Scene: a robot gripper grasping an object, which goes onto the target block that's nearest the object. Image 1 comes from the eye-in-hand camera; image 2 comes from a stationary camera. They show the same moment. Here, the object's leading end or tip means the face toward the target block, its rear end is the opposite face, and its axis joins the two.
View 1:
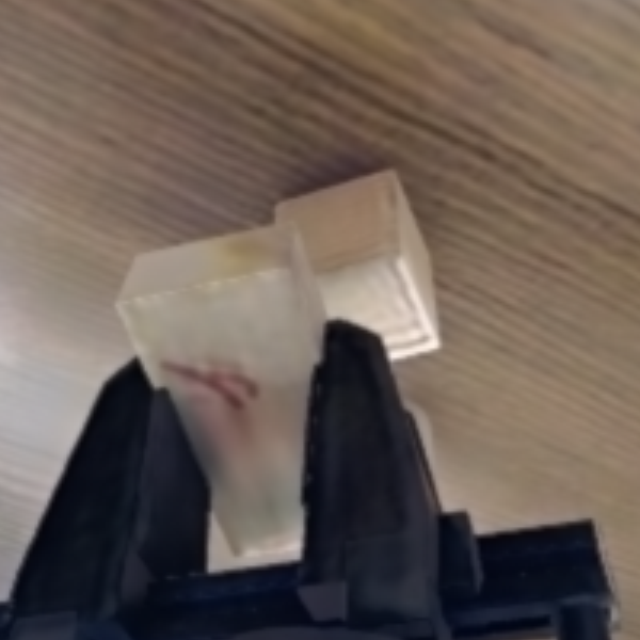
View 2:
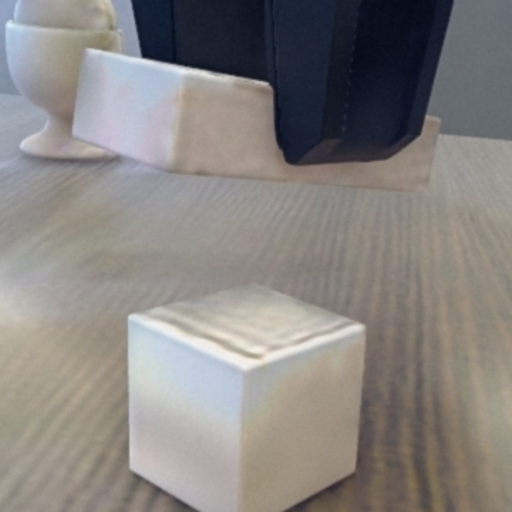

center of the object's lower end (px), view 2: (265, 168)
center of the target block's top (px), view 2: (250, 318)
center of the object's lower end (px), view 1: (266, 371)
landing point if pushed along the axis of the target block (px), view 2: (260, 283)
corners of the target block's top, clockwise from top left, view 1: (265, 290), (400, 252), (443, 349), (317, 380)
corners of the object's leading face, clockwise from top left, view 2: (69, 138), (329, 165), (428, 194), (168, 174)
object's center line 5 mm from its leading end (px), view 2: (269, 141)
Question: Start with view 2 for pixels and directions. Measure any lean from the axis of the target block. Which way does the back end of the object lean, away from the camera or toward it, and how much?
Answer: Away from the camera, 5.0 degrees.
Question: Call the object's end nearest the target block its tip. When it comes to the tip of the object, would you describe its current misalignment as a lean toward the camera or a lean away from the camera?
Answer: Toward
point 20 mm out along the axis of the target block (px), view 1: (357, 395)
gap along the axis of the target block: 22 mm
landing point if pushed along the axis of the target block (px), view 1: (274, 288)
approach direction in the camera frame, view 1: [0.04, -0.59, 0.80]
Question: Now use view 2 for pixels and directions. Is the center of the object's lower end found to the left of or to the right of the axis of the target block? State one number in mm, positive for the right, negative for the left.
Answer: 1
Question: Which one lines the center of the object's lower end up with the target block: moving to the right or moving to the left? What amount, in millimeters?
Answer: 1 mm left
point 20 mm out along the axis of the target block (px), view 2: (255, 203)
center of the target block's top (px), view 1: (356, 320)
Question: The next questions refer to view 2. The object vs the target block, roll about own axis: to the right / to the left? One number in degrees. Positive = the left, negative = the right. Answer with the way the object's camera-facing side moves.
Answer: 5.0
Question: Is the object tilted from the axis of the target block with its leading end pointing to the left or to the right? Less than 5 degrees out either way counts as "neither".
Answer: left
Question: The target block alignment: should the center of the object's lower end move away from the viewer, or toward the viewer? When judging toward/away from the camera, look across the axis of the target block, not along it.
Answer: toward
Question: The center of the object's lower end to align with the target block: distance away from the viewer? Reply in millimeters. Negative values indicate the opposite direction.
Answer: -19
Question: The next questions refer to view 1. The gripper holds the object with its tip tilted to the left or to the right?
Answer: The tip is tilted to the right.
